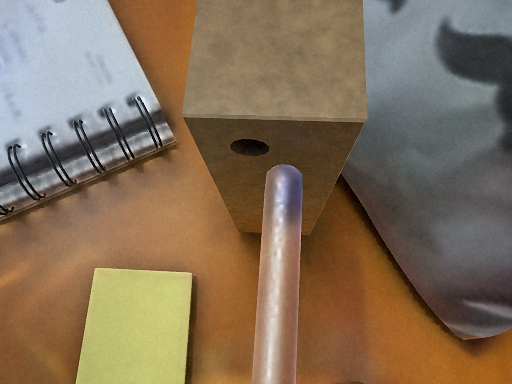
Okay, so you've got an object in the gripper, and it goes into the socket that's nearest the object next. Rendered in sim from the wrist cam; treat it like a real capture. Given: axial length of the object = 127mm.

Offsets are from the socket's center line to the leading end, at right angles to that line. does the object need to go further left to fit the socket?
yes
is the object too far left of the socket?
no
